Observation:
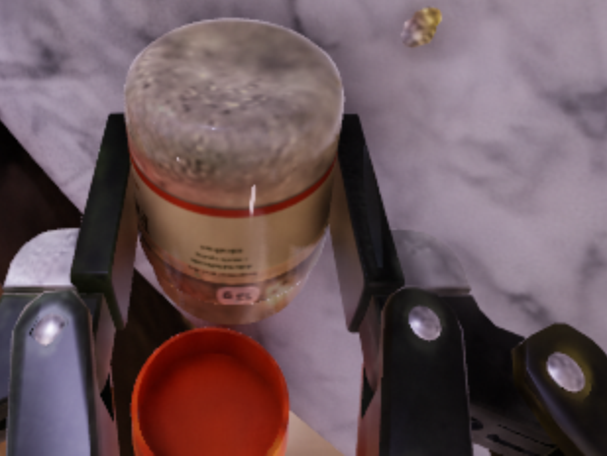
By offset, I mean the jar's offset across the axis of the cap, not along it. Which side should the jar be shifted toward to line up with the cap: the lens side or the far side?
the far side
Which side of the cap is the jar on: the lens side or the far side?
the lens side
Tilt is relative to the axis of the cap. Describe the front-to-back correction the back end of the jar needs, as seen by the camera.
Leaning away from the camera
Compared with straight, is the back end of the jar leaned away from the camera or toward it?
Toward the camera
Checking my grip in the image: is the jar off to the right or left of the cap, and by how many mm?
Right, 5.2 mm
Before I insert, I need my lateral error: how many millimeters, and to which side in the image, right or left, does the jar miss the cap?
5.2 mm, right
